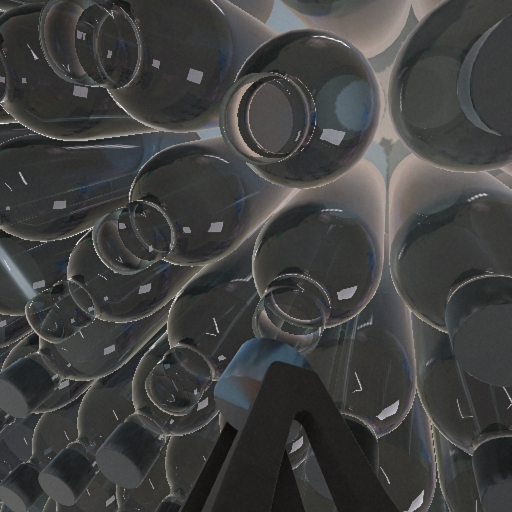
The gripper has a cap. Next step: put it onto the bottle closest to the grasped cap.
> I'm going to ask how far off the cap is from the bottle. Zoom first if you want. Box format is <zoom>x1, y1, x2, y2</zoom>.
<zoom>170, 280, 360, 470</zoom>
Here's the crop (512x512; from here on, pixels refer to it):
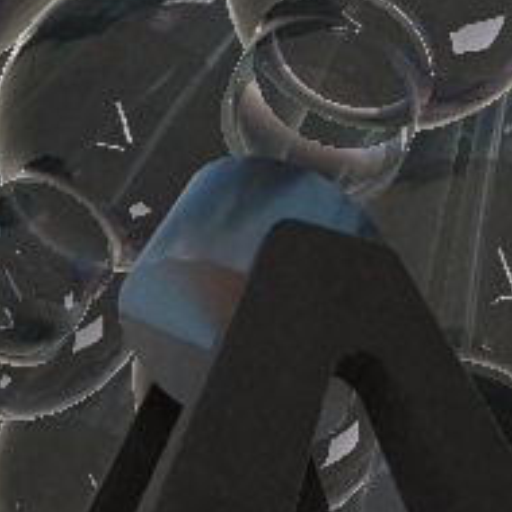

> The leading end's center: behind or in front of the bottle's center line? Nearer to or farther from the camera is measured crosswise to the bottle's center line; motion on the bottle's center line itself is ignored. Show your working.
Leading end at [285, 246], bottle at [309, 133]
Gap along the axis ≈ 11.5 mm
Pushed straight on, it lands at [308, 189]
Its miss has a component of 51.3 px away from the viewer
Scale that way ≈ 6.1 px/mm
Offset = 51.3 / 6.1 = 8.4 mm
=> behind

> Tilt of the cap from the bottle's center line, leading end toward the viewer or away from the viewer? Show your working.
If it were straight, the cap would be seen about 43° from end-on
It's seen about 51° from end-on
Its back end leans 51 - 43 = 8° away from the viewer, so its leading end points toward the viewer
=> toward

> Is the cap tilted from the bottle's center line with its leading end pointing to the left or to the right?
right
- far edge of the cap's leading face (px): [257, 309]
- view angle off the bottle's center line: 37 degrees
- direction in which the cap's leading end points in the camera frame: [0.41, -0.47, 0.78]
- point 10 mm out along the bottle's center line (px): [288, 179]
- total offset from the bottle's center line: 8.9 mm
